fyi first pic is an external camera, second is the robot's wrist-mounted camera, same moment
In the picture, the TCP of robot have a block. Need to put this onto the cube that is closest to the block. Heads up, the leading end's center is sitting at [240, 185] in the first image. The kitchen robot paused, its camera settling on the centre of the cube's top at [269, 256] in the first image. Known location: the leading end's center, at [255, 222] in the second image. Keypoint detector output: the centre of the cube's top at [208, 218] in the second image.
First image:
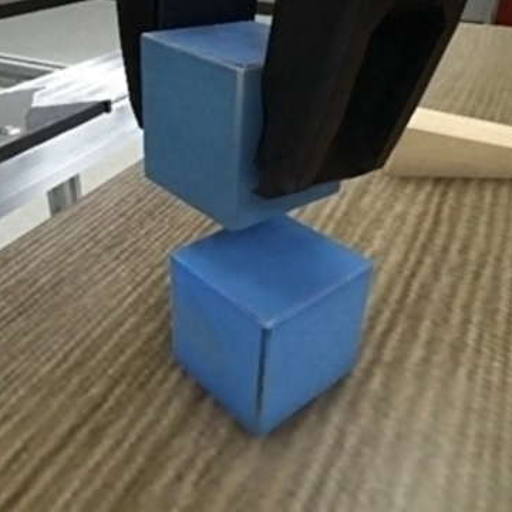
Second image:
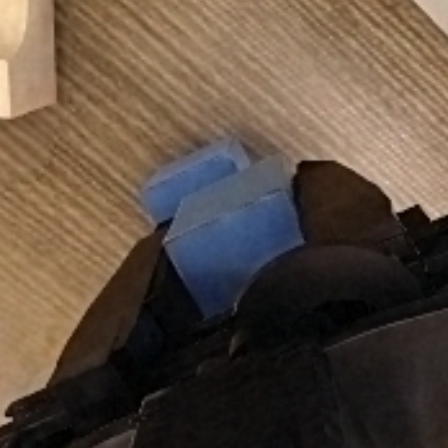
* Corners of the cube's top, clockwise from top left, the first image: [163, 251], [271, 205], [378, 261], [267, 328]
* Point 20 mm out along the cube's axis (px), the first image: [276, 164]
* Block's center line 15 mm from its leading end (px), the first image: [245, 116]
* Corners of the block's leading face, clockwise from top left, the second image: [179, 198], [282, 150], [327, 244], [230, 287]
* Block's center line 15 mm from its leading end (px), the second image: [253, 245]
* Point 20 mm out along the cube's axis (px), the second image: [198, 245]
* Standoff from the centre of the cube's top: 9.3 mm
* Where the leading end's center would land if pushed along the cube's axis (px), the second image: [256, 210]
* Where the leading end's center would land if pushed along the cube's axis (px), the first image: [239, 223]

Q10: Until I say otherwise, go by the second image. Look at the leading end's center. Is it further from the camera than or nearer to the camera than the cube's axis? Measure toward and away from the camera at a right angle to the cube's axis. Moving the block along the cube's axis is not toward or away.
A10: Nearer

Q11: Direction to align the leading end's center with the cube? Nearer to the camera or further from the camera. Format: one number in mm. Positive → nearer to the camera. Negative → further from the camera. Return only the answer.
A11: -5.4

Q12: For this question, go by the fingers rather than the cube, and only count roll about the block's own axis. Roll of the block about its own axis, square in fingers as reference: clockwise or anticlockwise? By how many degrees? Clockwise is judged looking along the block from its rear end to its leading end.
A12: 0 degrees

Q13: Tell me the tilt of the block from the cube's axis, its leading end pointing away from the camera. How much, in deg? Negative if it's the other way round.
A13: -1
